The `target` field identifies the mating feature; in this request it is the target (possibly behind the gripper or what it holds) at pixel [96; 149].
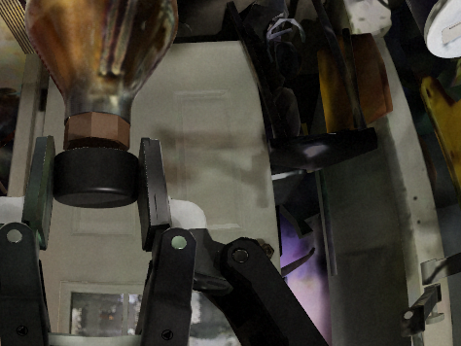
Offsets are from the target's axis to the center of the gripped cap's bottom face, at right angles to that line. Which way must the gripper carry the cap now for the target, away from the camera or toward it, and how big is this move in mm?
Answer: Away from the camera, 2.6 mm.
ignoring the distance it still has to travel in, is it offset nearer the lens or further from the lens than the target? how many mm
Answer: nearer the lens, 2.6 mm
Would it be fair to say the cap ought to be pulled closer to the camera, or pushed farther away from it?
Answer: pushed
